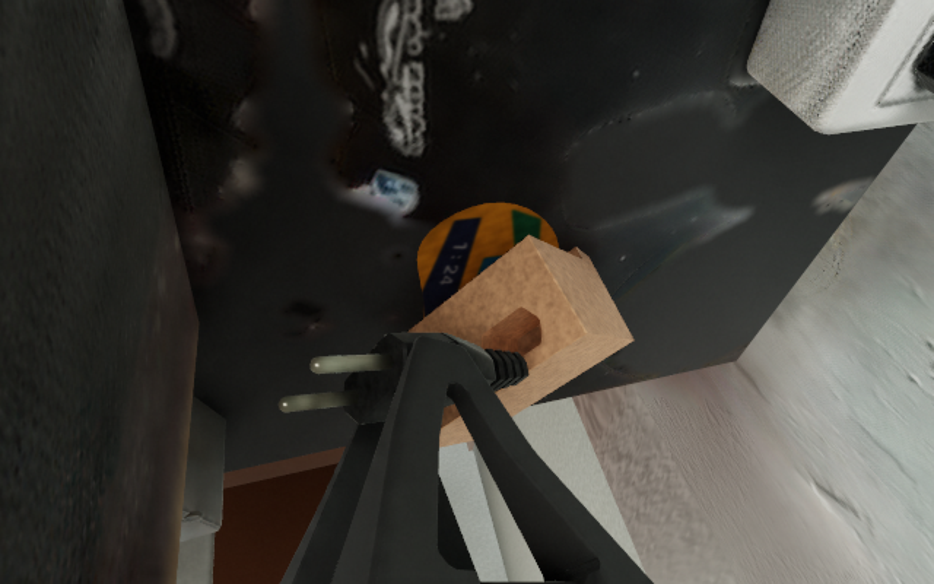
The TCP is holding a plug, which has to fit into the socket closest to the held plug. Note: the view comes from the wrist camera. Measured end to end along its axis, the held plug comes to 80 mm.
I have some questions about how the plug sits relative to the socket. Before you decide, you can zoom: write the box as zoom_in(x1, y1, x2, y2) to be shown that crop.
zoom_in(210, 80, 620, 490)
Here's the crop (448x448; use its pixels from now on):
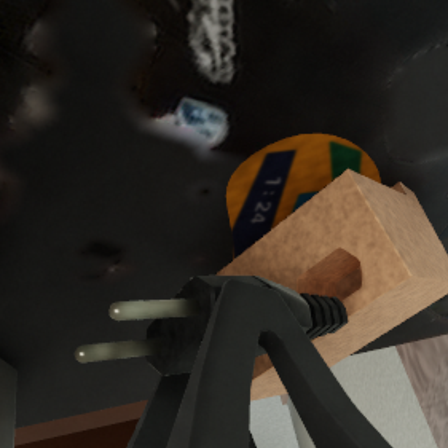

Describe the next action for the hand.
Tilt the plug's back end 4° toward the top of the picture and 12° toward the viewer, pivoting on its leading end. Shift the plug 10.0 mm toward the top of the picture and 3.8 mm away from the viewer. Then slide it straight in.
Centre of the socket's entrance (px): (327, 282)
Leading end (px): (334, 314)
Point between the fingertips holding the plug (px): (220, 322)
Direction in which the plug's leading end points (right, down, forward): [0.72, 0.05, 0.69]
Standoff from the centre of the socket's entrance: 1.6 mm
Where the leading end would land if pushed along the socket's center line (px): (337, 314)
